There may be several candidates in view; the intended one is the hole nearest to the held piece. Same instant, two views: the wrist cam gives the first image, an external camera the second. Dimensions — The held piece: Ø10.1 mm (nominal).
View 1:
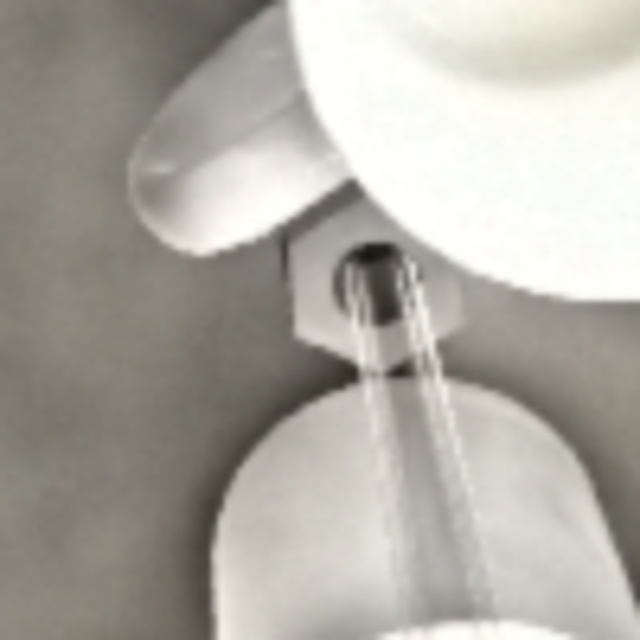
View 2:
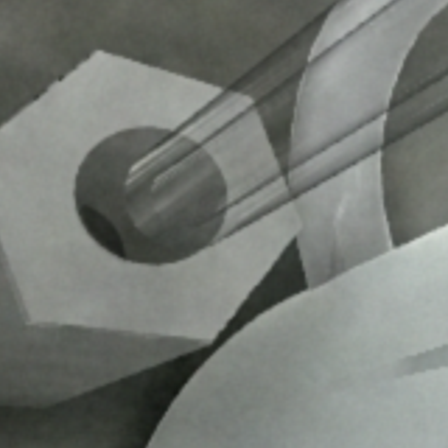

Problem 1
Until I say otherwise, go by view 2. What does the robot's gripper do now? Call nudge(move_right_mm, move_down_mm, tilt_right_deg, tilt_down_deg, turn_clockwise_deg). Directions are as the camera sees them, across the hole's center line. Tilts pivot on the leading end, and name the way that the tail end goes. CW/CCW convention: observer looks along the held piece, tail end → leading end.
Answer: nudge(-1.9, -0.1, 1, 1, 0)
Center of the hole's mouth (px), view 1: [377, 284]
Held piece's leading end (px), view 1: [379, 276]
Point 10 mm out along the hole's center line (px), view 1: [383, 309]
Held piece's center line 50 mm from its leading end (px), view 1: [411, 424]
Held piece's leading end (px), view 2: [186, 195]
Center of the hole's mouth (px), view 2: [155, 194]
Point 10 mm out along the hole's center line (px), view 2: [204, 161]
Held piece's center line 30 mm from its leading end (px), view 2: [366, 74]
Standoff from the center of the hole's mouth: 2.0 mm
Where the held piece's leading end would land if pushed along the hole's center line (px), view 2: [176, 201]
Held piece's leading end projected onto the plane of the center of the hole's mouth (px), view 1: [378, 272]
